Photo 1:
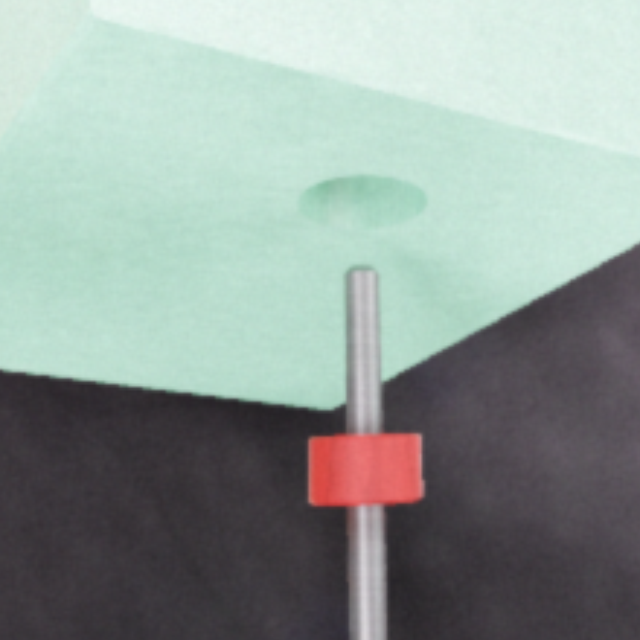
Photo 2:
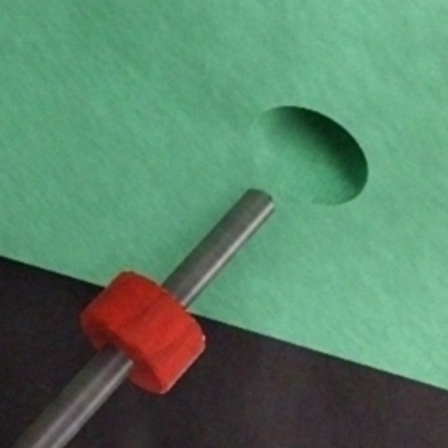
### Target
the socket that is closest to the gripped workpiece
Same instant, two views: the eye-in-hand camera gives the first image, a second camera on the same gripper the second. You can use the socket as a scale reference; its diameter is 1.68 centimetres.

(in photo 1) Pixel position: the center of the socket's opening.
(362, 203)
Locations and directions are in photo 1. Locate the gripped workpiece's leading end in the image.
(361, 266)
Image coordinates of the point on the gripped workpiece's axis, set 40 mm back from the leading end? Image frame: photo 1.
(367, 597)
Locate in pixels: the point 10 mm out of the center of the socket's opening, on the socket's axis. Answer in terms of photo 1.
(363, 276)
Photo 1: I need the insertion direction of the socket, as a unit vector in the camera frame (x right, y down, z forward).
[-0.04, -0.88, 0.48]
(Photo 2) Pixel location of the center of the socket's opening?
(306, 157)
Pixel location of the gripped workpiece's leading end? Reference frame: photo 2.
(264, 196)
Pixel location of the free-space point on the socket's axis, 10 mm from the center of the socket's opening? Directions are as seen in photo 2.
(273, 205)
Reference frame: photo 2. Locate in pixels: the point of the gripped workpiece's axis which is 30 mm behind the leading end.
(115, 361)
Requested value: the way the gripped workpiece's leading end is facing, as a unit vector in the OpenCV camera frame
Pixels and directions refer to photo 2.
[0.68, -0.68, 0.29]
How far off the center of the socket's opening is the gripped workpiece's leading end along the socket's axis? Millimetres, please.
7.6 mm
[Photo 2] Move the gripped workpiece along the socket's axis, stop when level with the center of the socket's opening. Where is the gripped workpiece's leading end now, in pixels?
(289, 160)
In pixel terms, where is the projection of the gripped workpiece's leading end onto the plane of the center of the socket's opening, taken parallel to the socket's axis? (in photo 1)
(360, 212)
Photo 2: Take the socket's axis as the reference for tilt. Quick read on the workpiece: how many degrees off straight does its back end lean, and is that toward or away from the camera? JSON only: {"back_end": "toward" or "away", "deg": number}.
{"back_end": "away", "deg": 13}
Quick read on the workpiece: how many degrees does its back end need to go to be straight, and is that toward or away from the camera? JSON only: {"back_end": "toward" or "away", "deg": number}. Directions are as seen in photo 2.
{"back_end": "toward", "deg": 13}
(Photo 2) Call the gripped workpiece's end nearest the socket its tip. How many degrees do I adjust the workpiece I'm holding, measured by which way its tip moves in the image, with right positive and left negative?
-7°
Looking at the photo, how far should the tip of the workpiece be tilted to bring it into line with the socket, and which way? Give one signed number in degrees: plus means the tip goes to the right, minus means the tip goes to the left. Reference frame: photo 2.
-7°
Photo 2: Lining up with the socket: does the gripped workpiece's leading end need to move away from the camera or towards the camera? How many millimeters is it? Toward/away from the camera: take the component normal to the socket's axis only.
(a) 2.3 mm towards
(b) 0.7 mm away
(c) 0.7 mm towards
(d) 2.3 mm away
a
